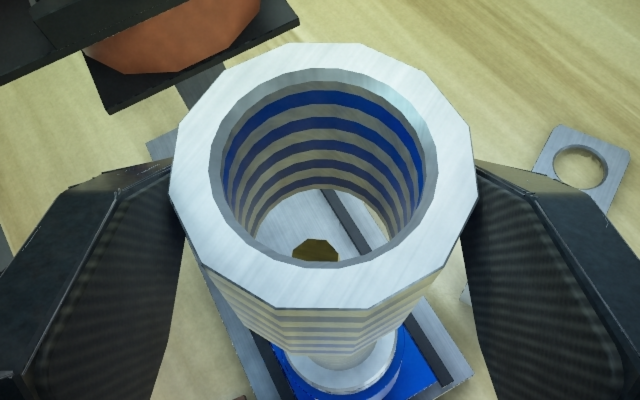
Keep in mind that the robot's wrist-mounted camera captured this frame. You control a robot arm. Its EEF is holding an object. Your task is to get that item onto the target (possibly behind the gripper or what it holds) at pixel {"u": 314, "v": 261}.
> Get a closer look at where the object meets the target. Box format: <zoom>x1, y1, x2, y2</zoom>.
<zoom>150, 50, 500, 400</zoom>
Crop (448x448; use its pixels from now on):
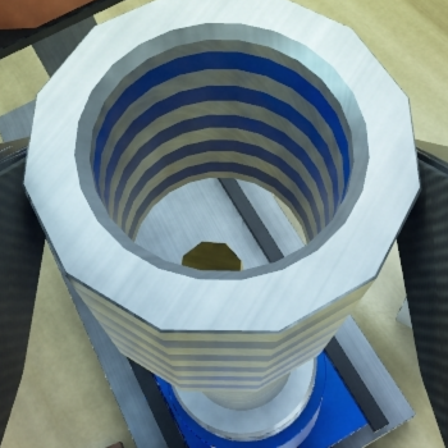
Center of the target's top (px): (210, 270)
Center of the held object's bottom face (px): (220, 259)
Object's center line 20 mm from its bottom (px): (221, 217)
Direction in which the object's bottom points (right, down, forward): [0.00, 0.42, 0.91]
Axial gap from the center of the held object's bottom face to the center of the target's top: 0.004 m

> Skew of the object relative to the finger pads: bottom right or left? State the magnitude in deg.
1 degree right

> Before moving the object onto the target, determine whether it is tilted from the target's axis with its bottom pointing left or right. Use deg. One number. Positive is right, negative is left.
-5

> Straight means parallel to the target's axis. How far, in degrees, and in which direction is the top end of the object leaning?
5° to the right

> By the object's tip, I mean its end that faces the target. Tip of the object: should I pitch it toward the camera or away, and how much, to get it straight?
Toward, 3°

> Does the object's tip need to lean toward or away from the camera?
It needs to lean toward the camera.
